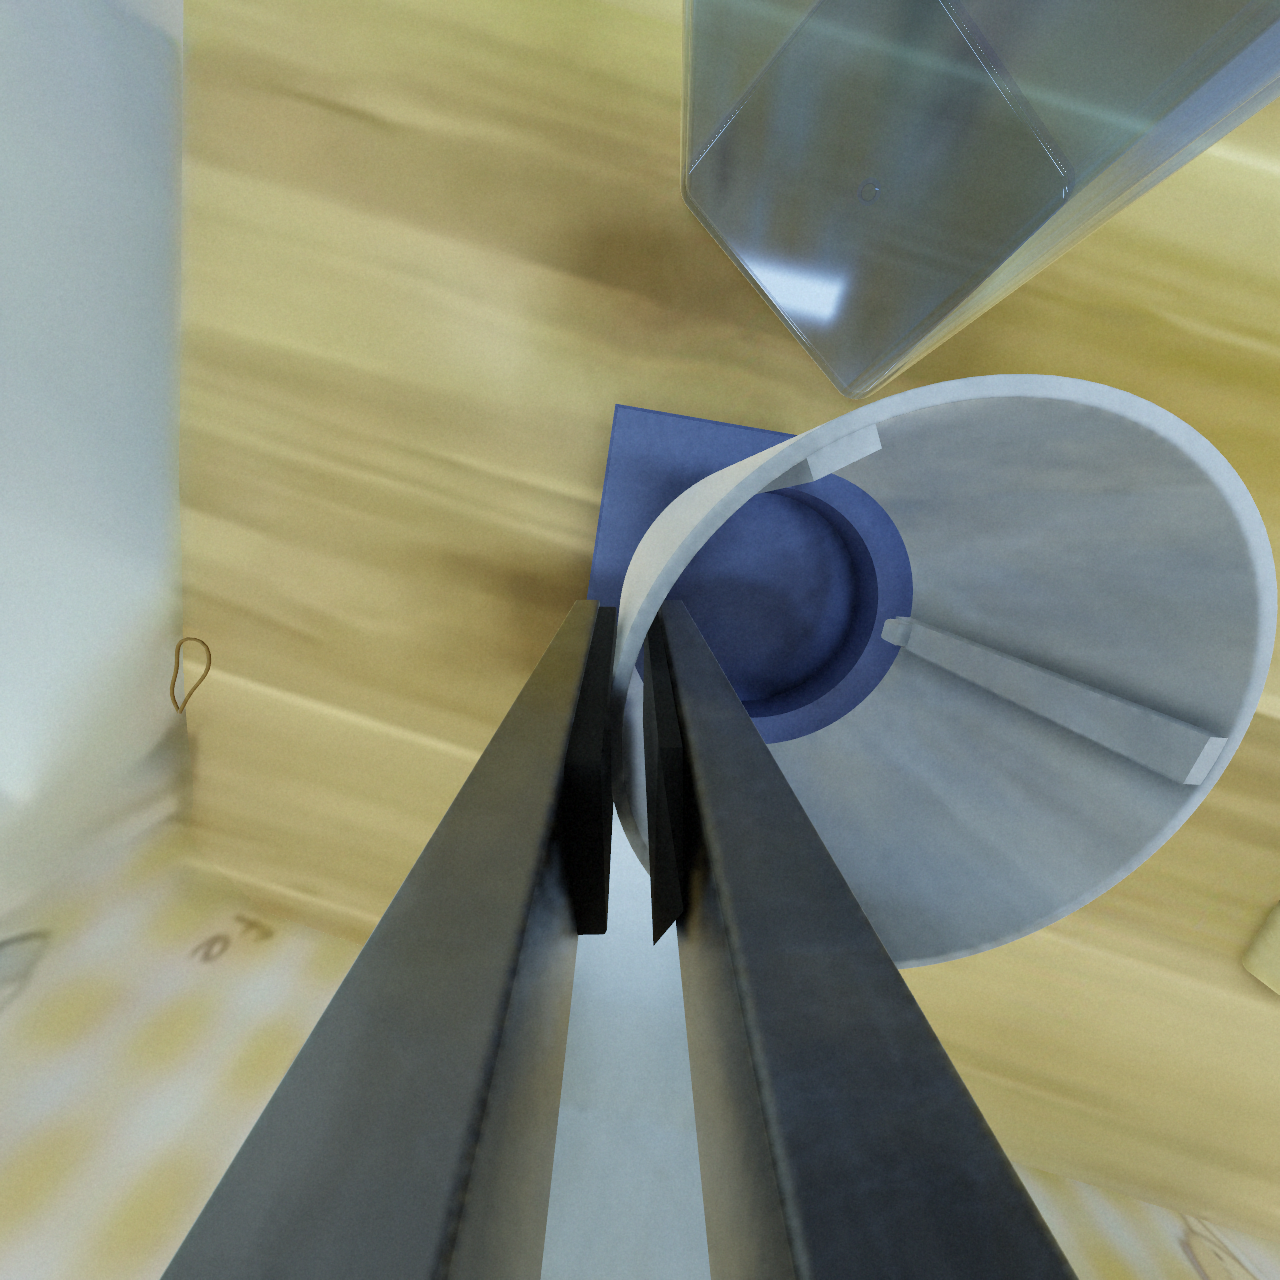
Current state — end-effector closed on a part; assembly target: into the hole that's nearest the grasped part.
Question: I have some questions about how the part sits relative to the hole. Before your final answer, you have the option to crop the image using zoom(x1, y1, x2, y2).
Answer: zoom(530, 290, 980, 740)
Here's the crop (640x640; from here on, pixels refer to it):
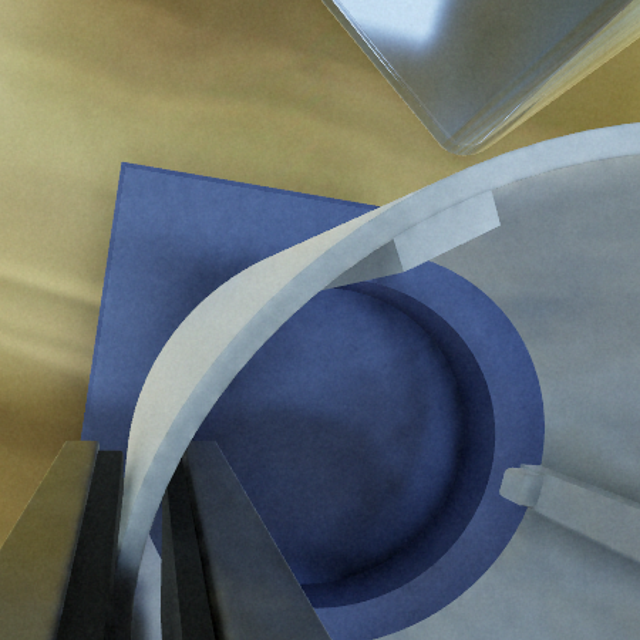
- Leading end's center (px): (340, 469)
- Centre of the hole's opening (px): (321, 454)
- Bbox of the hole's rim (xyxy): [156, 278, 494, 608]
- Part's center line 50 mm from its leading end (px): (489, 587)
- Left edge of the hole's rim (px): (155, 452)
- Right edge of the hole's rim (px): (493, 456)
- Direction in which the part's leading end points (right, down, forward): [-0.02, -0.31, 0.95]
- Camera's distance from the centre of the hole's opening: 15.2 cm
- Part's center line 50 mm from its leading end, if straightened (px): (447, 554)
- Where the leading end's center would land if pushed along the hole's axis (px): (307, 443)
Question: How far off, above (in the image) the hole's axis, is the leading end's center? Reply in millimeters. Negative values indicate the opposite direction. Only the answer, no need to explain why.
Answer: +2.7
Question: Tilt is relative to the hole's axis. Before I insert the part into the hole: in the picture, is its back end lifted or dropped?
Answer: Dropped
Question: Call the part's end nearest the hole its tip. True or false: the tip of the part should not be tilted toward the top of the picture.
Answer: True
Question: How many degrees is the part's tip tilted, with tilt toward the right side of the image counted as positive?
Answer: -5.8°
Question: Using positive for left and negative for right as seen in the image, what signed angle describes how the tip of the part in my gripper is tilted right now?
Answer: 5.8°
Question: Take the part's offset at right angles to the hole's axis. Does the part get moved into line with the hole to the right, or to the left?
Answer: right
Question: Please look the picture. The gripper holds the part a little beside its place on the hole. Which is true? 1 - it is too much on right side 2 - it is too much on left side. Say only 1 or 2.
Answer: 2
